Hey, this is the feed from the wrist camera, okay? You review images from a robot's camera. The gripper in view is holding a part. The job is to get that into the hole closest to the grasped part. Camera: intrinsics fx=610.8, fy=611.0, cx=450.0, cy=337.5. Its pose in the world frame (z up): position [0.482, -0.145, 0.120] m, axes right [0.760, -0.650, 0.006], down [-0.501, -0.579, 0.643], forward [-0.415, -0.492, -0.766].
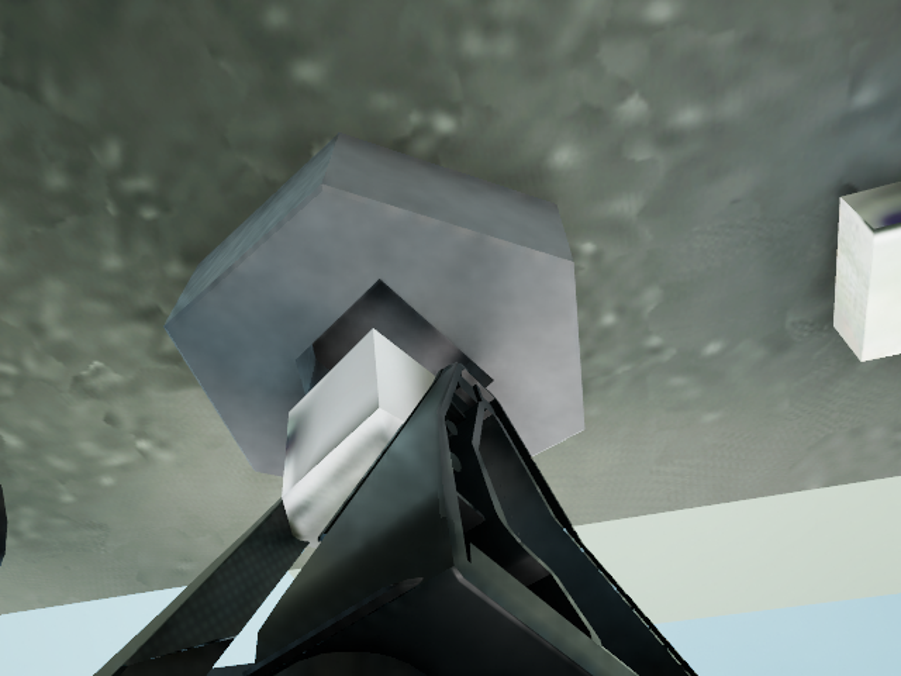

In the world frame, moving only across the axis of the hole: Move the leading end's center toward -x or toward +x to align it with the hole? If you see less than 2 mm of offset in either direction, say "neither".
neither

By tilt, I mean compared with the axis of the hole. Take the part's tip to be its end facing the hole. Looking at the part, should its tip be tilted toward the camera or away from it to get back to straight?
toward

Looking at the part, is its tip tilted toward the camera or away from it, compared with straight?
away

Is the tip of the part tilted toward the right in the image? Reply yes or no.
no

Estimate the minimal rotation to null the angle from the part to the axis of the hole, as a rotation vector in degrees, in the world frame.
[-4, -7, 0]

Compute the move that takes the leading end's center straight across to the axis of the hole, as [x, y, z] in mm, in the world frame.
[0.3, -0.3, 0.0]
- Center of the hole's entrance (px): (390, 383)
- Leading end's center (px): (384, 427)
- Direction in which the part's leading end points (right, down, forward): [-0.15, -0.62, 0.77]

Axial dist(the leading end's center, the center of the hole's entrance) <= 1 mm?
No
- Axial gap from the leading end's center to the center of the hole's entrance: 13 mm
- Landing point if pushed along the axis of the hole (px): (388, 383)
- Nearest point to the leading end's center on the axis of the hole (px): (385, 427)
